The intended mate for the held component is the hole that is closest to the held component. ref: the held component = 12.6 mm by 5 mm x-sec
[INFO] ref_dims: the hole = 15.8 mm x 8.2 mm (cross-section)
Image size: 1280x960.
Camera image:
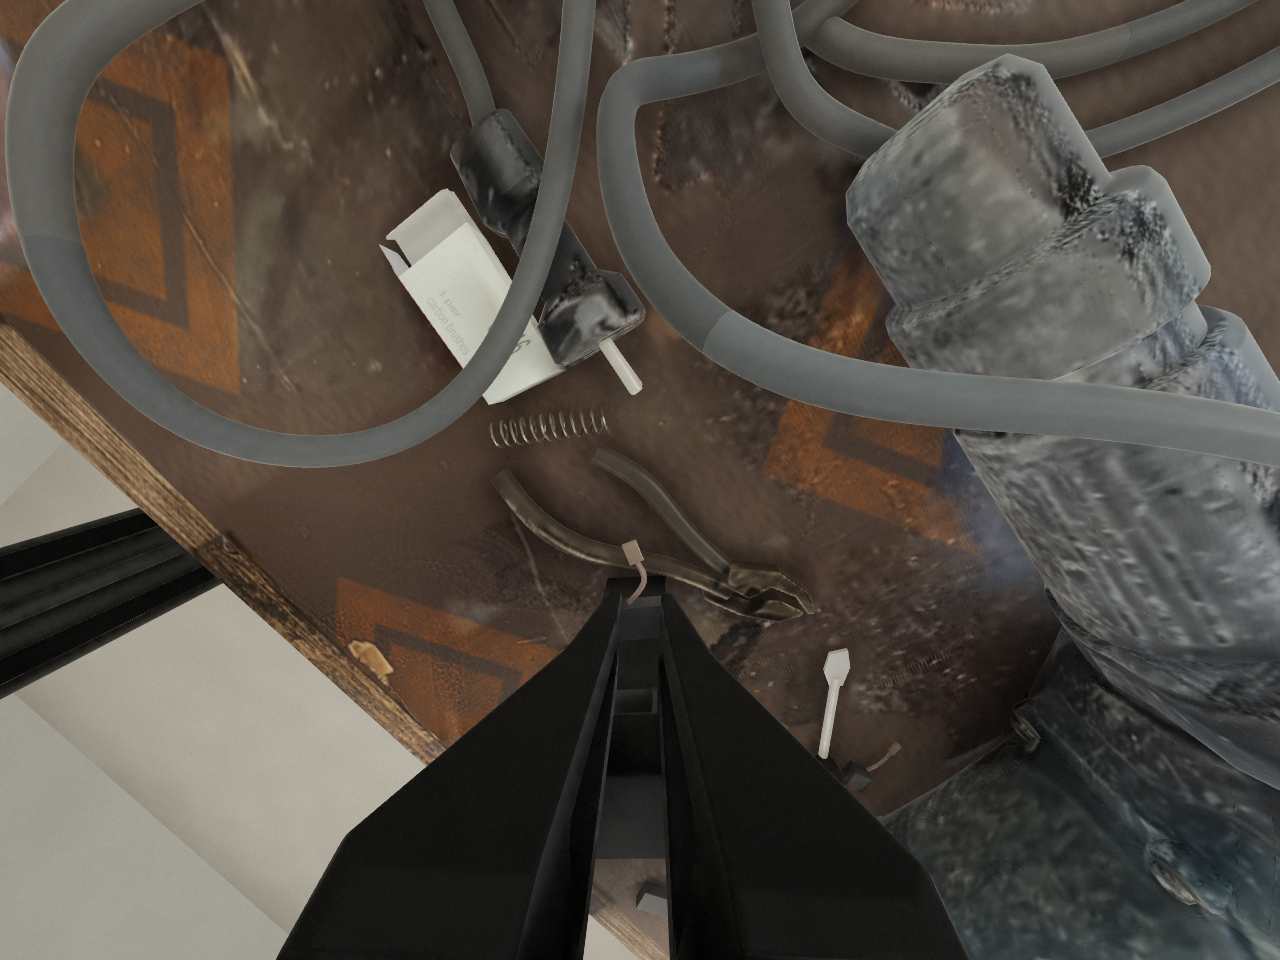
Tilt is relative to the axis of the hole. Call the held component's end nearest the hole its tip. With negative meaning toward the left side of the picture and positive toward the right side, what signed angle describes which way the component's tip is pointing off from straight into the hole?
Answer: -5.8°
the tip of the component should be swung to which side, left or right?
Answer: right
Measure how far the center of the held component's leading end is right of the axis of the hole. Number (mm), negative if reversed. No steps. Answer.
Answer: 6.2
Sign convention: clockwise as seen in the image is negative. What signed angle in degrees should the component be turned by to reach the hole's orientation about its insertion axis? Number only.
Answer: -11.6
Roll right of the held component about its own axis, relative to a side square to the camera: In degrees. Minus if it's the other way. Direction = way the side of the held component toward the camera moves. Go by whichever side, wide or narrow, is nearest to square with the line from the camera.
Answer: 9.1
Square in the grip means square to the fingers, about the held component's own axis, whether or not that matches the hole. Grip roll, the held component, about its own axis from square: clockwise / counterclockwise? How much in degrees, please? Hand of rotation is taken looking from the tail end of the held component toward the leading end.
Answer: 10.1° counterclockwise
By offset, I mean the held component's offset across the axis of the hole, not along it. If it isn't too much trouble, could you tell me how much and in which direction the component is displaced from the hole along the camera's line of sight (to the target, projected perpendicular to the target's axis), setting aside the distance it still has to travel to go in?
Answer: 0.9 mm away from the camera
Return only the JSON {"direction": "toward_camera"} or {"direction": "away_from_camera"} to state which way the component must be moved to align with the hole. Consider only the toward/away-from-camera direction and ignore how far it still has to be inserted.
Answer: {"direction": "toward_camera"}
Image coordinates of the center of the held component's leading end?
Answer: [639, 634]
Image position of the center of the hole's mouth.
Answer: [625, 700]
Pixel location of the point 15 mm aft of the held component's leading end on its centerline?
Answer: [640, 585]
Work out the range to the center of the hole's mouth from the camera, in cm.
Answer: 13.3 cm
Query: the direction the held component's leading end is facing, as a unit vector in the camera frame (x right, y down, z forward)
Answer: [-0.01, 0.96, 0.28]
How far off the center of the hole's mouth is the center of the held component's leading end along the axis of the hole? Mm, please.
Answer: 20.9 mm
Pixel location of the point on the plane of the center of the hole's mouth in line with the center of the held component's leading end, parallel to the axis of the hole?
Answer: [646, 695]
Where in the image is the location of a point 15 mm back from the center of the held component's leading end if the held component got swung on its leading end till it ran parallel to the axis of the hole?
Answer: [634, 586]
